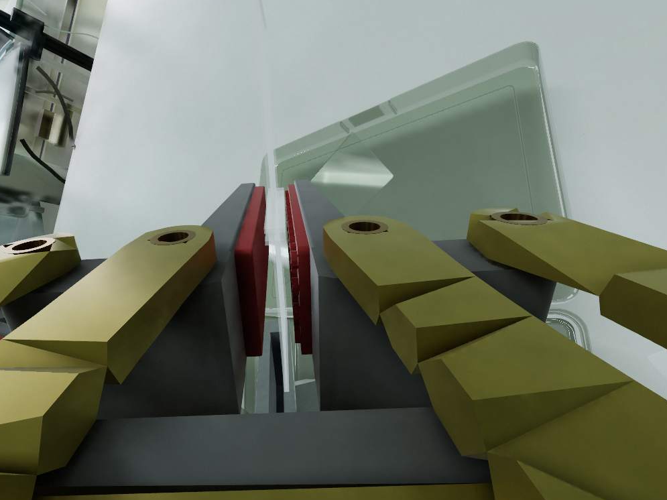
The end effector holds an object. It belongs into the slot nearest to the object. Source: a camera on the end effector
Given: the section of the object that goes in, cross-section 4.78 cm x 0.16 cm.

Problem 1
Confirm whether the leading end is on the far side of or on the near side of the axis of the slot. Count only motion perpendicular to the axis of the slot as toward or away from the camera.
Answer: Near side
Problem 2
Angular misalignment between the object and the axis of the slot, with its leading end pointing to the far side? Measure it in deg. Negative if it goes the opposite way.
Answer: 1
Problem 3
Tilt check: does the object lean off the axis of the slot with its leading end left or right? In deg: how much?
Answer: Left, 1°
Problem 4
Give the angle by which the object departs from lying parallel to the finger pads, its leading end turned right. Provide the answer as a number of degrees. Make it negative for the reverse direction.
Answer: 1
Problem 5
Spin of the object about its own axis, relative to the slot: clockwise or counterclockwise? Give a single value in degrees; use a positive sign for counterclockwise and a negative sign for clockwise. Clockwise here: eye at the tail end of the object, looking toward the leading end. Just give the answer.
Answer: -1
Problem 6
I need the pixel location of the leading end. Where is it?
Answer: [285, 346]
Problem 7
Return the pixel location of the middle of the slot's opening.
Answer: [276, 367]
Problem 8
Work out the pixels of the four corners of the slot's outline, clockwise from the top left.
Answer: [270, 332], [281, 331], [284, 414], [268, 415]
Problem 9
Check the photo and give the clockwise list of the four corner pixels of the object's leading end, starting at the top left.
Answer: [283, 311], [286, 311], [289, 393], [284, 394]
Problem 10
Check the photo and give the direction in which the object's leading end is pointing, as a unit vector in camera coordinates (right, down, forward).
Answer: [0.08, 0.91, 0.40]
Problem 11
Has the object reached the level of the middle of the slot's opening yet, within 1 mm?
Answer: No
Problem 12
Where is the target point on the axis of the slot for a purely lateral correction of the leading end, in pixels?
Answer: [272, 329]
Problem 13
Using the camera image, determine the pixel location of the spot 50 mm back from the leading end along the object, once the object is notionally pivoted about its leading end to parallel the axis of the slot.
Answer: [274, 225]
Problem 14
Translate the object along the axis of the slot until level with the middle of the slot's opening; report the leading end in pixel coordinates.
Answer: [289, 385]
